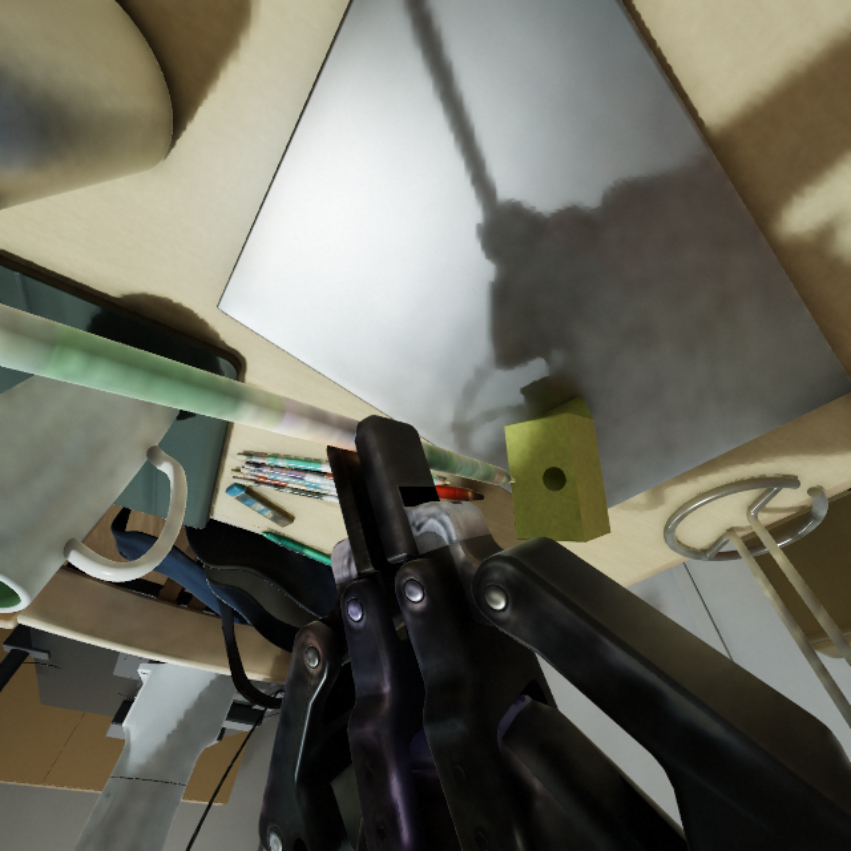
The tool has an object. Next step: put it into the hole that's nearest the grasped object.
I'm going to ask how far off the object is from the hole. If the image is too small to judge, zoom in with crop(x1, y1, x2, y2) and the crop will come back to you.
crop(480, 400, 620, 540)
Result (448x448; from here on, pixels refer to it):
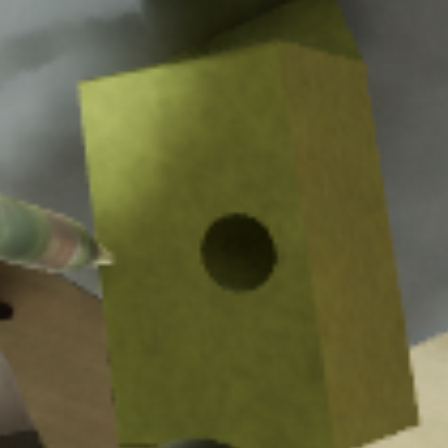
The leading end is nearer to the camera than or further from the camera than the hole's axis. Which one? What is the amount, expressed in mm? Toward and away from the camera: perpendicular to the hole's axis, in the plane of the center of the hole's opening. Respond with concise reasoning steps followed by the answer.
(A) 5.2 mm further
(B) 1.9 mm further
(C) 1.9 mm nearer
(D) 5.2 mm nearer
Leading end at (109, 258), hole at (237, 252)
Gap along the axis ≈ 34.2 mm
Pushed straight in, it lands at (209, 253)
Its miss has a component of 28.3 px further from the camera
Scale that way ≈ 5.42 px/mm
Offset = 28.3 / 5.42 = 5.2 mm
Answer: A
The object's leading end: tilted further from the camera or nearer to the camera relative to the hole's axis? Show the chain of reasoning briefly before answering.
If it were straight, the object would be seen about 30° from end-on
It's seen about 24° from end-on
Its tail end leans 30 - 24 = 6° nearer to the camera, so its leading end points further from the camera
Answer: Further
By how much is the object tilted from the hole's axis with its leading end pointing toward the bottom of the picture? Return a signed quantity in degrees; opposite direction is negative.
8
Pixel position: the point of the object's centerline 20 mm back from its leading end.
(52, 241)
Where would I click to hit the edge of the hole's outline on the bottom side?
(241, 292)
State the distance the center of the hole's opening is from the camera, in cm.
21.9 cm
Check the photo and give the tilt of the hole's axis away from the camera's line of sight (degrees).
24
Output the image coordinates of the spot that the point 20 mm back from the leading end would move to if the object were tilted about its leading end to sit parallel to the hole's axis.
(38, 262)
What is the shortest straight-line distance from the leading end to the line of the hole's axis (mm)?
5.2
